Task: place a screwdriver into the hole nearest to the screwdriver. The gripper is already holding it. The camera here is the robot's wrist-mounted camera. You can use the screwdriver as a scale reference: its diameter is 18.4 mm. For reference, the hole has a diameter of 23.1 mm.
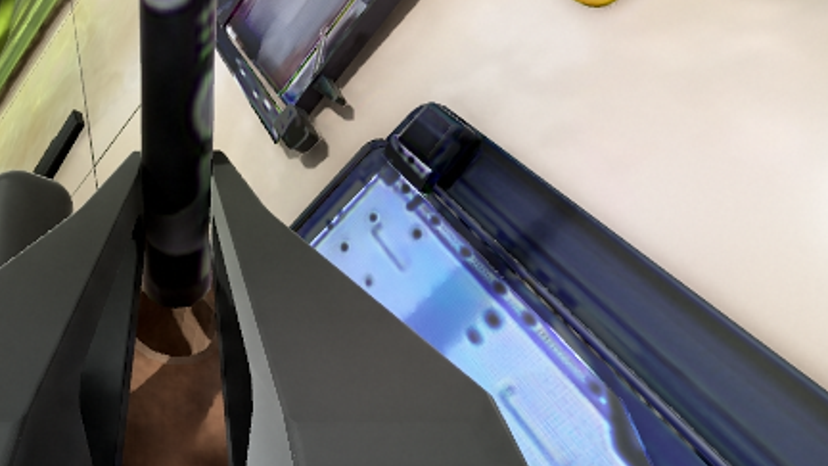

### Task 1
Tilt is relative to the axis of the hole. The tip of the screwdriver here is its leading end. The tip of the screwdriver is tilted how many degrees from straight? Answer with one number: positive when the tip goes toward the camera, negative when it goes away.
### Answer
-9°
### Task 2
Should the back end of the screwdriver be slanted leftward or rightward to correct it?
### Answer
It should be slanted rightward.
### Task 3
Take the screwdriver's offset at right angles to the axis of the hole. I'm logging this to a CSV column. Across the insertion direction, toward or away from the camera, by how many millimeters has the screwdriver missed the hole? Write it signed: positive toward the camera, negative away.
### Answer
-3.7
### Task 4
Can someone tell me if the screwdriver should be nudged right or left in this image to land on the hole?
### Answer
It should be nudged right.
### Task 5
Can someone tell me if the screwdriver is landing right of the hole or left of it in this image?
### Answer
It's landing left of it.
